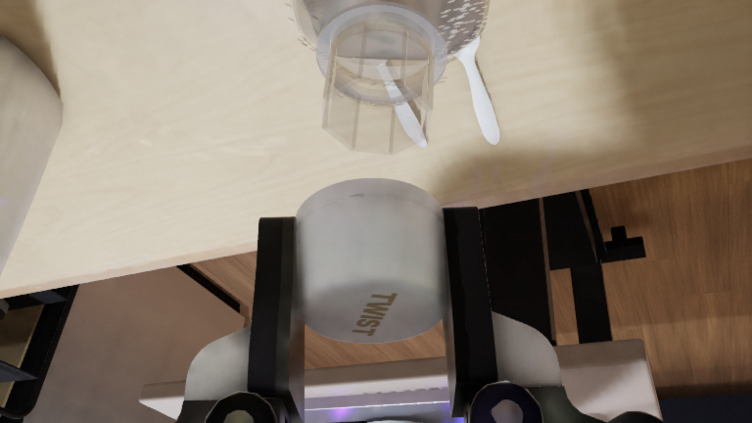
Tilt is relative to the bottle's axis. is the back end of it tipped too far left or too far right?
right
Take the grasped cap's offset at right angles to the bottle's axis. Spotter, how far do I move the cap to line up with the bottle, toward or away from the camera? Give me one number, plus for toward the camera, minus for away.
+5.3 mm
